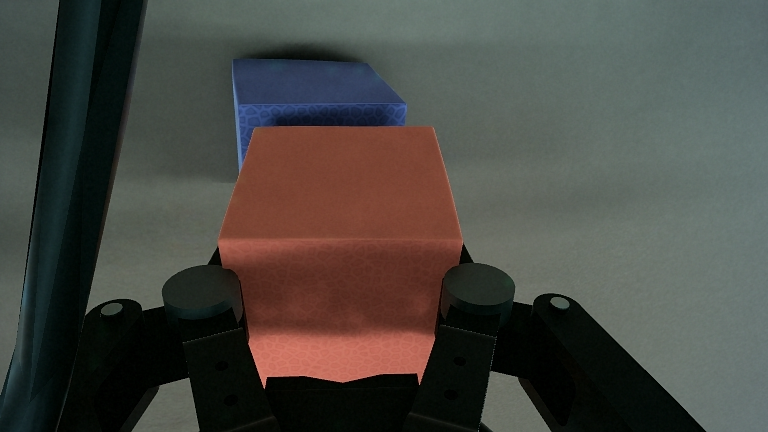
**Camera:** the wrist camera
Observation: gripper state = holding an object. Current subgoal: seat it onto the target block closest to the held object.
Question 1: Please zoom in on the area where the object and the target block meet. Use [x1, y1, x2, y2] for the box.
[180, 0, 580, 400]
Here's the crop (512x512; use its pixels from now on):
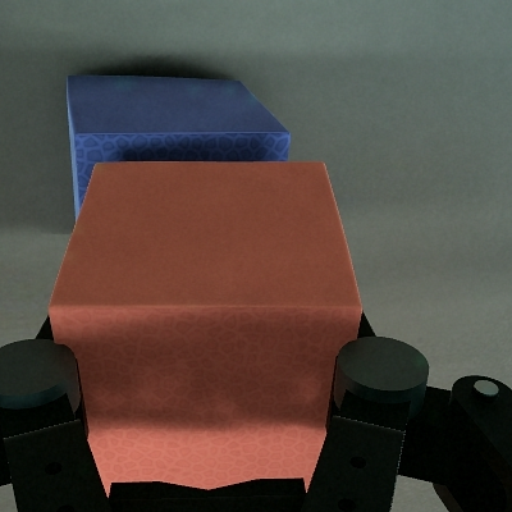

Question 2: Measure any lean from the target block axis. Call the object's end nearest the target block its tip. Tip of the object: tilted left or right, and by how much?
Right by 12.7°

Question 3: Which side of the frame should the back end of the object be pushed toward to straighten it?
Right

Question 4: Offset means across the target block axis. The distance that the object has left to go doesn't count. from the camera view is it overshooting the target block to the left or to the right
to the right

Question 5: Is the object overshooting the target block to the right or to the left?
right

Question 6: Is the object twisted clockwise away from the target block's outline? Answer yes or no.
No

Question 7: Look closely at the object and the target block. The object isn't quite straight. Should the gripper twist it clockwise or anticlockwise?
clockwise

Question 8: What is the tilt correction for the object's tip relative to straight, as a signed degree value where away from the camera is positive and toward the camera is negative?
+3.1°

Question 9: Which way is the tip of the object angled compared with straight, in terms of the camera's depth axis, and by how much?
Toward the camera, 3.1°

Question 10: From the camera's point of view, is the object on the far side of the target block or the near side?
The far side
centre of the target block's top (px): x=184, y=231
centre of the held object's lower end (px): x=209, y=253
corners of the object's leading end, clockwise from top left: x=91, y=156, x=325, y=160, x=304, y=332, x=111, y=333
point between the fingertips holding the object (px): x=208, y=300
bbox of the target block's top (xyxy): [73, 131, 292, 324]
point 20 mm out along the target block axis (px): x=197, y=264
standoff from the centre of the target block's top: 9.7 mm
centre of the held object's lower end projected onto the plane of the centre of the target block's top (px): x=203, y=238
